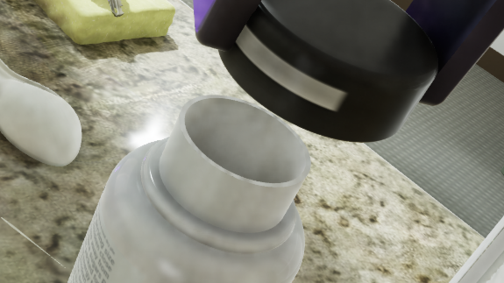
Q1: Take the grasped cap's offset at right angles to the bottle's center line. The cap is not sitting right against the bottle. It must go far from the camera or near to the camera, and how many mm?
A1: Far from the camera, by 8.1 mm.
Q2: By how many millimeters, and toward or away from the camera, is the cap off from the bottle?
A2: 8.1 mm toward the camera.
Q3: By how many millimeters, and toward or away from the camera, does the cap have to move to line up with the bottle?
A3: 8.1 mm away from the camera.
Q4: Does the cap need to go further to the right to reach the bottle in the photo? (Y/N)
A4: N
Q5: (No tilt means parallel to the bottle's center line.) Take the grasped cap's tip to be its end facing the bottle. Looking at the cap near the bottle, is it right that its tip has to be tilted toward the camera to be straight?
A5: Yes
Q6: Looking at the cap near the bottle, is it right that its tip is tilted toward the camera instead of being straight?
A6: No
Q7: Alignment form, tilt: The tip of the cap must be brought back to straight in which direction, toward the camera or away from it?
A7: The tip must be brought back 3° toward the camera.
